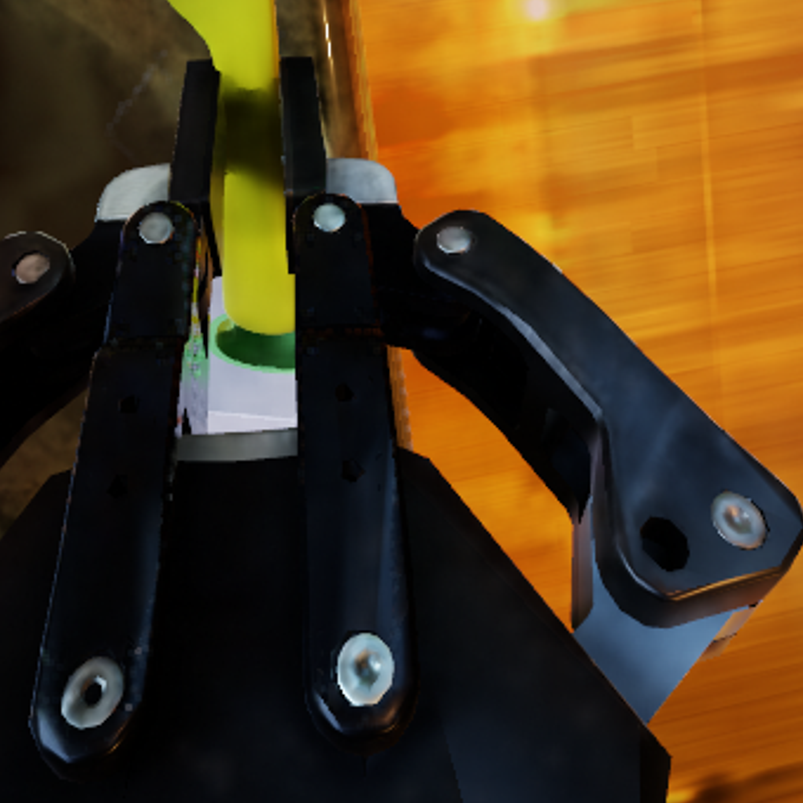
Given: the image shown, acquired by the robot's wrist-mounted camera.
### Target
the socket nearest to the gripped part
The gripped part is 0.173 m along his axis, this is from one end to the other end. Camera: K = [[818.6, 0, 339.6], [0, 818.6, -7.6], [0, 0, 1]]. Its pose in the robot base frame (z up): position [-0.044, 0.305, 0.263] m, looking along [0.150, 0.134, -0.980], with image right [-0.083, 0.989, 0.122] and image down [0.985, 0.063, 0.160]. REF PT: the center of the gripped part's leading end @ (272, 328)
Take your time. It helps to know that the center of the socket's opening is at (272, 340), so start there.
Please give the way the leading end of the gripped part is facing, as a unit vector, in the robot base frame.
[0.90, 0.13, -0.41]
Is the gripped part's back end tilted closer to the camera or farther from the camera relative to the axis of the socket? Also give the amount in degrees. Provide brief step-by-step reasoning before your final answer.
Leading end at (272, 328)
50 mm back along its center line: (260, 193)
If it were straight, that would be at (290, 198)
The difference has a component of 2.6 px farther from the camera
At about 3.51 px/mm, that's 2.6 / 3.51 = 0.7 mm
Its back end leans asin(0.7 / 50) = 1° that way, so its leading end points closer to the camera
So: Farther, 1 degree
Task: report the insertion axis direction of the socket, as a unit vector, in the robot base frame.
[0.90, 0.00, -0.44]
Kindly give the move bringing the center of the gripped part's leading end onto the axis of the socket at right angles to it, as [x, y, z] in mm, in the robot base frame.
[1.4, 0.2, 2.8]
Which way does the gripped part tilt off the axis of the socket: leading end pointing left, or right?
Right
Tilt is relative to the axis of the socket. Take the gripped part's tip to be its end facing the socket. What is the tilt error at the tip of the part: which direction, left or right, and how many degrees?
Right, 8°
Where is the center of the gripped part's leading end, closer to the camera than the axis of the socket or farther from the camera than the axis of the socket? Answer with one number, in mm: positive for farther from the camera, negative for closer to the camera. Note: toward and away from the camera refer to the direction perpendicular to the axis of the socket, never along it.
+3.1
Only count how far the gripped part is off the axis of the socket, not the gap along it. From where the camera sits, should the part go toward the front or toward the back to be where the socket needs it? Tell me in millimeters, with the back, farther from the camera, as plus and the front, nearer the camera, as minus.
-3.1 mm
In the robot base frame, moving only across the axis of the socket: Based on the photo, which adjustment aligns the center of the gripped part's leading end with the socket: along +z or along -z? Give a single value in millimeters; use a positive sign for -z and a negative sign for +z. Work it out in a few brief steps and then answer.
Move right ≈ 0.6 mm, along [0.06, 0.99, 0.12]
Move farther from the camera ≈ -3.1 mm, along [-0.44, 0.13, -0.89]
z: 0.6 × 0.12 + -3.1 × -0.89 = 2.8 mm
So: -2.8
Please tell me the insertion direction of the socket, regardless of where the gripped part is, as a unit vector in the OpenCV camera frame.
[-0.13, 0.81, 0.57]
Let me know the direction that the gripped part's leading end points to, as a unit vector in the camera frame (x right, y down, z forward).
[0.00, 0.83, 0.56]
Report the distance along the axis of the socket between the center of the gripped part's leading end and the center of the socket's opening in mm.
0.3 mm
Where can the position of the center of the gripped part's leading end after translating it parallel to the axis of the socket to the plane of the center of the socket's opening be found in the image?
(272, 329)
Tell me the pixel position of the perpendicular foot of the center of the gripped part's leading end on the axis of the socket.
(272, 340)
